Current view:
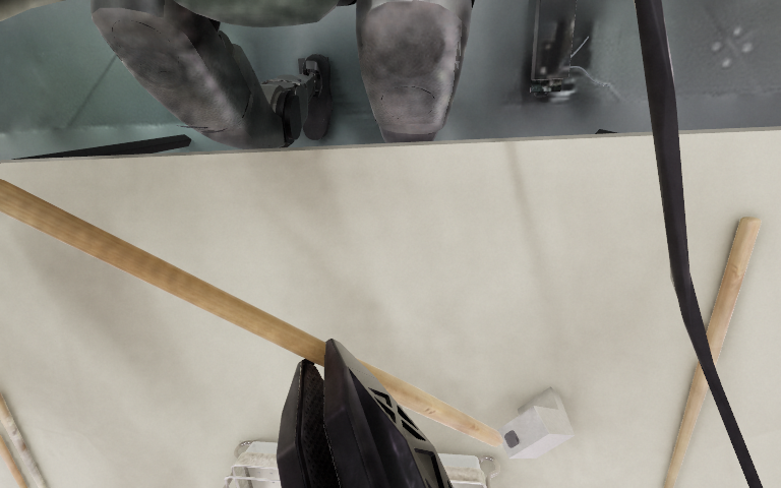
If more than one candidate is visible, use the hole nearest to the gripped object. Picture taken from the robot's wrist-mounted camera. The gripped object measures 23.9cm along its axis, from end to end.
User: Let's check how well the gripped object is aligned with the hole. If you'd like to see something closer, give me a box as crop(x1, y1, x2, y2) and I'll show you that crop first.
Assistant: crop(440, 378, 550, 488)
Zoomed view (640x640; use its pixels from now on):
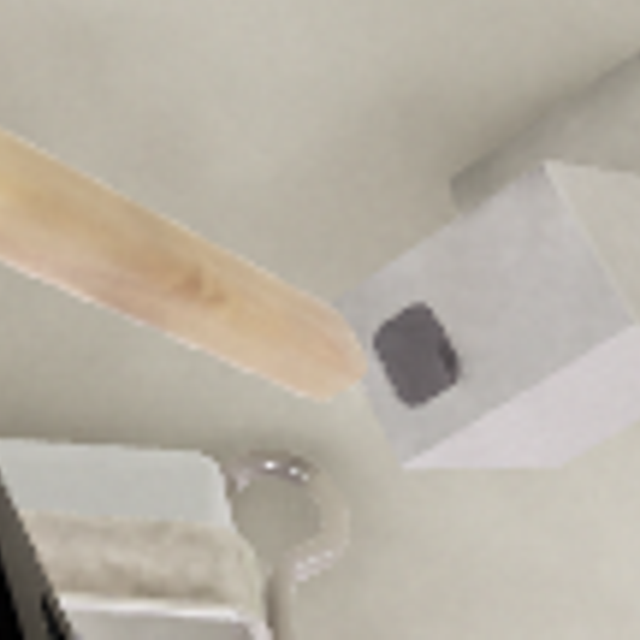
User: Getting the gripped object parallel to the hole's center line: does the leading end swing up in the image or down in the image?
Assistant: Up
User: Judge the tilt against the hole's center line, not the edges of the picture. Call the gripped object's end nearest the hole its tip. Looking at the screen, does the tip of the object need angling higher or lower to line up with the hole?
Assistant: Higher
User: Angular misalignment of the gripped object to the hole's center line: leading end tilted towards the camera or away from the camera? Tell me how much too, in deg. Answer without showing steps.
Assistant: 12° away
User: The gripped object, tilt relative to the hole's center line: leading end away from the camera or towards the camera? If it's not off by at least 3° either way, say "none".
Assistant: Away
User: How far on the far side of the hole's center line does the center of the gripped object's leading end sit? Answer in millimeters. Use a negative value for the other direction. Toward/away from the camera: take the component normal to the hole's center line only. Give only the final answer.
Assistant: -1
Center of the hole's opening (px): [415, 355]
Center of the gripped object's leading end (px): [330, 357]
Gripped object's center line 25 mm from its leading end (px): [236, 310]
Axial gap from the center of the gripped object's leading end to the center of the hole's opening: 18 mm
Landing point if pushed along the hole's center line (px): [422, 360]
